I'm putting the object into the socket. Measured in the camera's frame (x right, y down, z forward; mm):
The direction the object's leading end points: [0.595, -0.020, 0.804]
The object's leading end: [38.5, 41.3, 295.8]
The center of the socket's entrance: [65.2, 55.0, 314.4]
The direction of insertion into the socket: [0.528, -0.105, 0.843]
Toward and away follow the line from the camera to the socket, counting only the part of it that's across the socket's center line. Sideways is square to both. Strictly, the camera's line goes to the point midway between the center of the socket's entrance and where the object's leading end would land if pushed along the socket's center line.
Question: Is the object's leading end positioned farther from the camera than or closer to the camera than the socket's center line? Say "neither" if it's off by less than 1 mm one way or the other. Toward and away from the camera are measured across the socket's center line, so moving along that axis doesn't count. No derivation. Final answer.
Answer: farther

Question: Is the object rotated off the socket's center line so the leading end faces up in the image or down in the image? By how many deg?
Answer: 7 degrees down

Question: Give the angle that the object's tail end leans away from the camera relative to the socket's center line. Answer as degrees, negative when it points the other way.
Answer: +1

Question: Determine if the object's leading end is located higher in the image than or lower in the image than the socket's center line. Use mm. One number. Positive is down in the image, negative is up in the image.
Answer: -21.0
